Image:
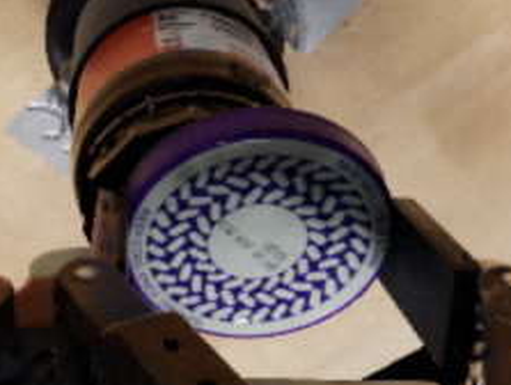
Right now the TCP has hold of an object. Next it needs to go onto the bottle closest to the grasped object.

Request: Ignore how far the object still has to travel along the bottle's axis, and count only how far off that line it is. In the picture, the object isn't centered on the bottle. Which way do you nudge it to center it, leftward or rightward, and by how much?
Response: Leftward, 13.4 mm
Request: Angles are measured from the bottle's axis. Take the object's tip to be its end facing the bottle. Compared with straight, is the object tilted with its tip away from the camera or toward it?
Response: It's tilted with its tip toward the camera.
